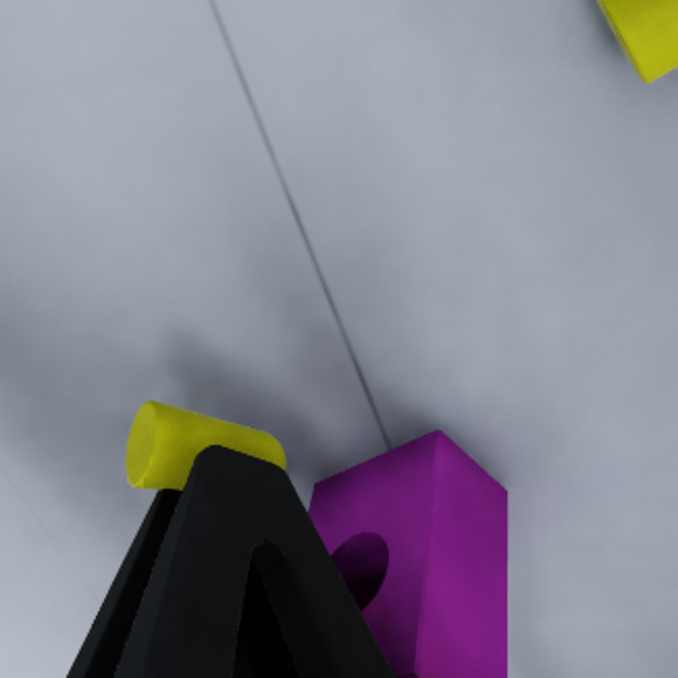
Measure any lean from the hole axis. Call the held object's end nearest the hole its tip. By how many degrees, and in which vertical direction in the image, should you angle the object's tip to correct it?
26.0° down

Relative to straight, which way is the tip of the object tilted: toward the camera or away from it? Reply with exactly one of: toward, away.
away

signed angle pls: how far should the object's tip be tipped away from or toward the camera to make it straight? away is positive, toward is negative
-5.8°

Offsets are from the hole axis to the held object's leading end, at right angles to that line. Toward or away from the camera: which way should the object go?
Toward the camera

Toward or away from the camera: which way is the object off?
Away from the camera

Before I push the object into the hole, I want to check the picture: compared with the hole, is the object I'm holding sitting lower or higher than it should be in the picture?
higher
